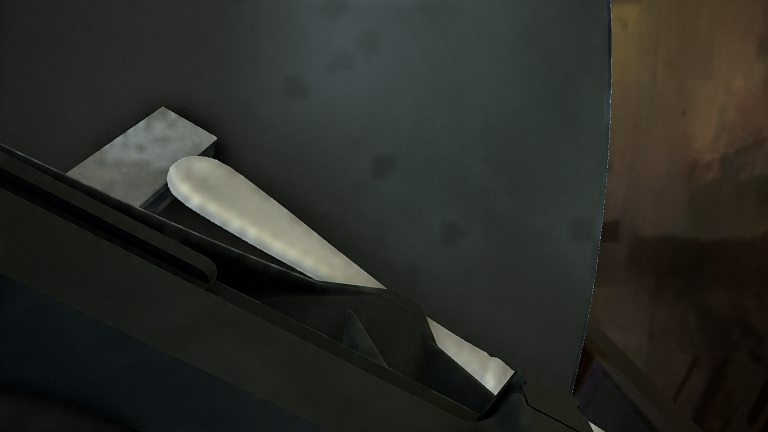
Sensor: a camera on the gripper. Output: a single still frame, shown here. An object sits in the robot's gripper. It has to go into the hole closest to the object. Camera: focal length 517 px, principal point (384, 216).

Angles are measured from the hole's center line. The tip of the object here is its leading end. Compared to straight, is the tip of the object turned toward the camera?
No

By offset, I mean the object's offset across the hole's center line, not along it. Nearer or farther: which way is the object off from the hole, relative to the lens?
Nearer

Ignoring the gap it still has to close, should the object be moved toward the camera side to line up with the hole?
No

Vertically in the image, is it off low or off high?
High

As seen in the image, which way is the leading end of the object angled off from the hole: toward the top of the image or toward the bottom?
top

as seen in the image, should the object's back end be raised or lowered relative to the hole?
it should be raised.
